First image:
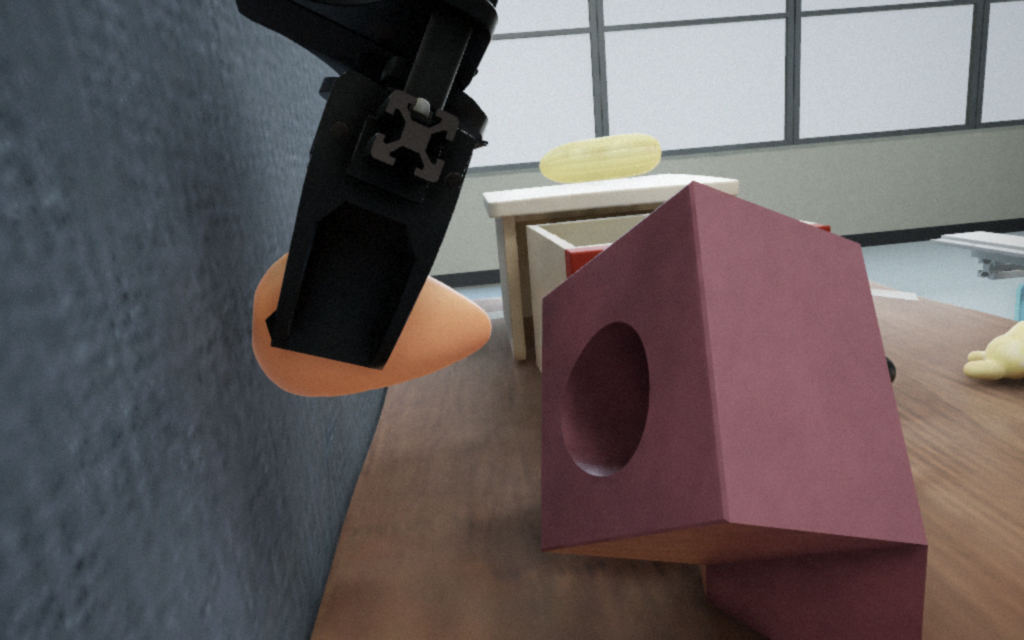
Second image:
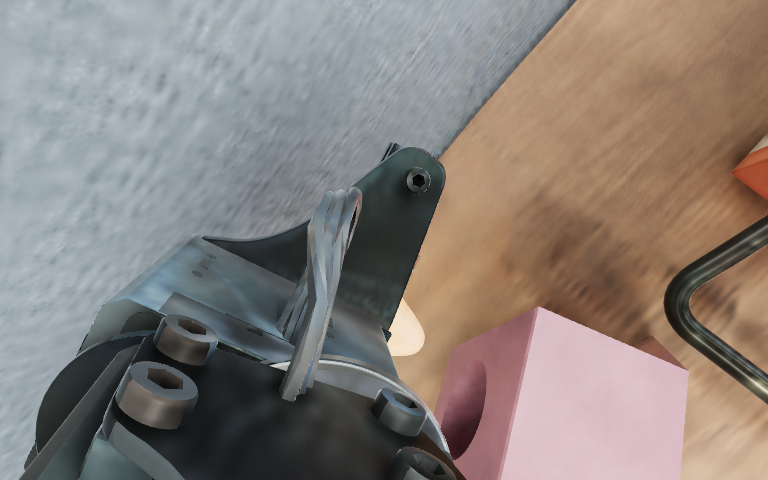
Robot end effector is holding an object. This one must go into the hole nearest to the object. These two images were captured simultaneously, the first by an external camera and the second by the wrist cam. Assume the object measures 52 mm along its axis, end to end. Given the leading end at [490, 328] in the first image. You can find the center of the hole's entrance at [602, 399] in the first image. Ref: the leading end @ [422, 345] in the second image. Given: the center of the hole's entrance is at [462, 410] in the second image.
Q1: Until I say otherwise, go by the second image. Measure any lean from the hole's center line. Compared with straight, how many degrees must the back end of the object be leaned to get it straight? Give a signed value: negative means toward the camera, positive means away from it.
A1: -9.3°
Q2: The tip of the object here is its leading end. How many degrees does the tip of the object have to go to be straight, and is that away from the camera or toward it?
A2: 9.3°, away from the camera
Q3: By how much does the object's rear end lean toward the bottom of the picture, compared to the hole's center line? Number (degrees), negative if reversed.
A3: -6.3
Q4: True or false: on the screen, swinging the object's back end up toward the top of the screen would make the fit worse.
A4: True
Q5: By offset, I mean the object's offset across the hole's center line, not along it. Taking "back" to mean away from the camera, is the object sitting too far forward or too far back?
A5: too far forward
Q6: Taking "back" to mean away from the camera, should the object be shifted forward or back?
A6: back
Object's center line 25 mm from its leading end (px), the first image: [384, 325]
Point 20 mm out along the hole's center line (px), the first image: [525, 384]
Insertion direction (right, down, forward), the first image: [0.89, 0.21, 0.41]
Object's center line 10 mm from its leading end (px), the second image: [394, 330]
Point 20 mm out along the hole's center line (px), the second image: [409, 388]
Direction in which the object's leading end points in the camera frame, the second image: [0.88, 0.46, -0.08]
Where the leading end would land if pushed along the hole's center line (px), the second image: [490, 373]
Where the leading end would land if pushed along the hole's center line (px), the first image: [576, 348]
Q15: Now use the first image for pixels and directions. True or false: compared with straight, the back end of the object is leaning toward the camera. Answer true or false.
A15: false
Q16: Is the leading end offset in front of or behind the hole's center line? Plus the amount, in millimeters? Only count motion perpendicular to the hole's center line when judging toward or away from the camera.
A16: 16 mm behind
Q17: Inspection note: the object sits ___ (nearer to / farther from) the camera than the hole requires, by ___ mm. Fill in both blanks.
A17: Farther from, 16 mm
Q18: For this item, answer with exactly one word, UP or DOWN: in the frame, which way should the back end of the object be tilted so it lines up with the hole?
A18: UP
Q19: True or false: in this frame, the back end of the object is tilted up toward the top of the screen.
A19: False
